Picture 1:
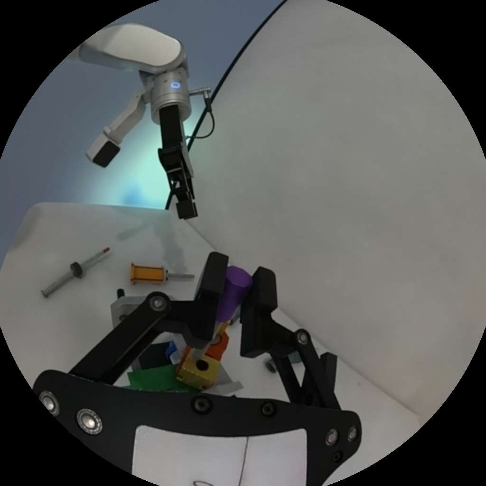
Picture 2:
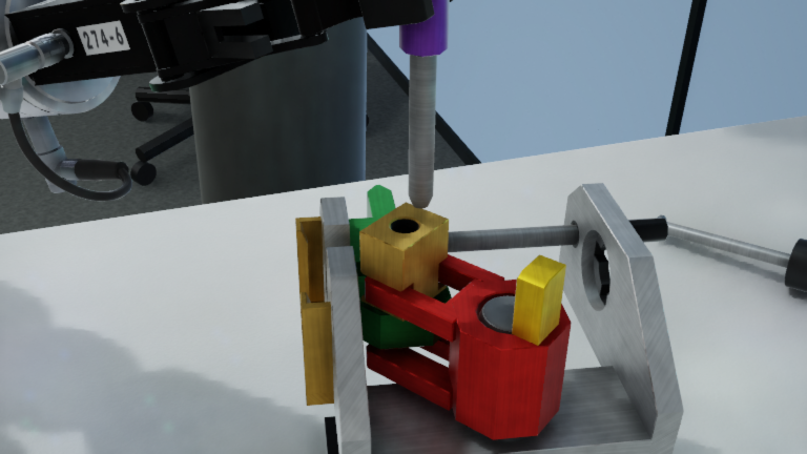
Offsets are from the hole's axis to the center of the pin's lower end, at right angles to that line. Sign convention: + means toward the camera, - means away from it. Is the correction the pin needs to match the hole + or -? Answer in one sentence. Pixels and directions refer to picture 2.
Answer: The correction is +.

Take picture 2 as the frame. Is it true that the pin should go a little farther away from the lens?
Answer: No

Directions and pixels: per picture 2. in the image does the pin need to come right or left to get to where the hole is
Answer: left

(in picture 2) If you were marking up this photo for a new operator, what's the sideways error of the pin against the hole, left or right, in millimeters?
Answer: Right, 4.9 mm
